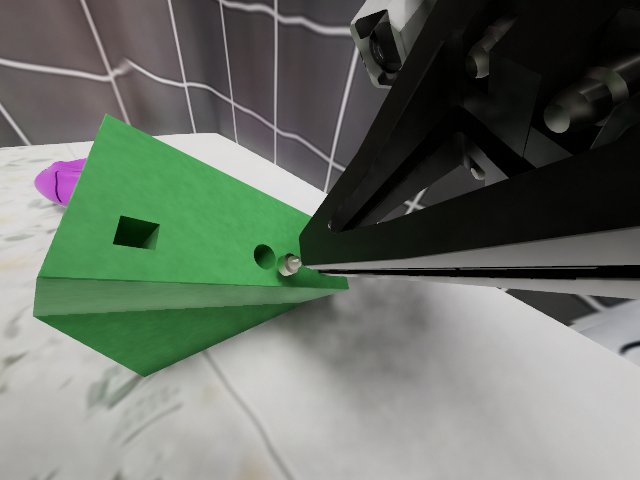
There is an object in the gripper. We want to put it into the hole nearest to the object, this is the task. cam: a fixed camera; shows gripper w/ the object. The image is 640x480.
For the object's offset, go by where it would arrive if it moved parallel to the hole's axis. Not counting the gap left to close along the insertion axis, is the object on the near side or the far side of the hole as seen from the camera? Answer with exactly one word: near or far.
far
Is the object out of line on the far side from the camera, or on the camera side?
On the far side from the camera, 3 mm.
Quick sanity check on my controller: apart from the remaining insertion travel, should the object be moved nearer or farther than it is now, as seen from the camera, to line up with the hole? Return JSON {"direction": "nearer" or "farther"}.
{"direction": "nearer"}
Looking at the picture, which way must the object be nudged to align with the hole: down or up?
Up
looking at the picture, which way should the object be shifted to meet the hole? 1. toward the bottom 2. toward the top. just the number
2
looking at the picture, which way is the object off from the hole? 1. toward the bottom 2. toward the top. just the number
1
